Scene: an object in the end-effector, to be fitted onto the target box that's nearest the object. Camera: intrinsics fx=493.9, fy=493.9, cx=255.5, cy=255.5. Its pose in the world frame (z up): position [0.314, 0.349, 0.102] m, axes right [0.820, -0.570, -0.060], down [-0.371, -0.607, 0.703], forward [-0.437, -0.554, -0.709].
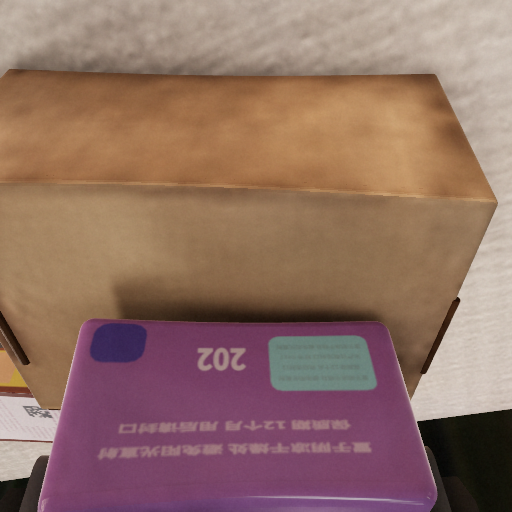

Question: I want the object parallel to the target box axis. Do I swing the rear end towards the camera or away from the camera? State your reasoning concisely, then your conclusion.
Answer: If it were straight, the object would be seen about 60° from end-on
It's seen about 57° from end-on
Its rear end leans 60 - 57 = 3° towards the camera, so its leading end points away from the camera
Answer: Away
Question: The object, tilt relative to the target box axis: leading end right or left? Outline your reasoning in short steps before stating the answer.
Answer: Leading end at (238, 387)
20 mm back along its center line: (238, 461)
If it were straight, that would be at (230, 463)
The difference has a component of 7.1 px right
At about 4.26 px/mm, that's 7.1 / 4.26 = 1.7 mm
Its rear end leans asin(1.7 / 20) = 5° that way, so its leading end points left
Answer: Left
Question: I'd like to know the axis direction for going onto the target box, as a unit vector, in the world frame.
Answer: [0.00, 0.00, -1.00]
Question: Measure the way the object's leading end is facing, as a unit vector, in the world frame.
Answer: [-0.10, 0.01, -1.00]
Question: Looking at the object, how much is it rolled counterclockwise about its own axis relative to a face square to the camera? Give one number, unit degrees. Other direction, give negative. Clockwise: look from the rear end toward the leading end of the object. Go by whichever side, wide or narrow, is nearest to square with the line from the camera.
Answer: +1
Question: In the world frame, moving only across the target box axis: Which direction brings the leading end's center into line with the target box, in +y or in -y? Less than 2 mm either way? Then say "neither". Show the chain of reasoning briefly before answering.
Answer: Move right ≈ -8.9 mm, along [0.75, -0.66, 0.00]
Move away from the camera ≈ -14.6 mm, along [-0.66, -0.75, 0.00]
y: -8.9 × -0.66 + -14.6 × -0.75 = 16.8 mm
Answer: +y
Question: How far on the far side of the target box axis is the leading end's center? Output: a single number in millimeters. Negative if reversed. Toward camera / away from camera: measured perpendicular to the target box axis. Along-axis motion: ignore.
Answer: +14.6
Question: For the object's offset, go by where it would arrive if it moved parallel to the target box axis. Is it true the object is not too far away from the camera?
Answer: No
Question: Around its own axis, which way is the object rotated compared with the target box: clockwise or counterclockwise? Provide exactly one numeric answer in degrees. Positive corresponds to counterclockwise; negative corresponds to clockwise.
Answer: -1
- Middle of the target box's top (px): (209, 335)
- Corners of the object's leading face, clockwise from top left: (83, 313), (387, 310), (349, 440), (127, 445)
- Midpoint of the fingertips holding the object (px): (237, 471)
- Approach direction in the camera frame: [0.06, -0.70, 0.71]
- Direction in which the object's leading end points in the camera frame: [-0.03, -0.67, 0.74]
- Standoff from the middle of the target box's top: 5.1 mm
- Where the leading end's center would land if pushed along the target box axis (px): (239, 370)
